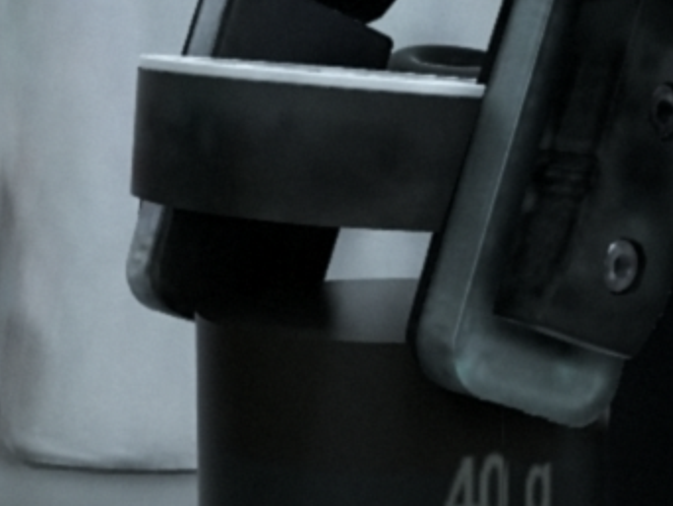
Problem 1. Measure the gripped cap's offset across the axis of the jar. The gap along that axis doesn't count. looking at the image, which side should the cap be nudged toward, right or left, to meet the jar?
right
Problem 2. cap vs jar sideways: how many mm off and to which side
6 mm, left
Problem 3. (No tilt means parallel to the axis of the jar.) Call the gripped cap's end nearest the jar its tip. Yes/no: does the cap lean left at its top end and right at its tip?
no
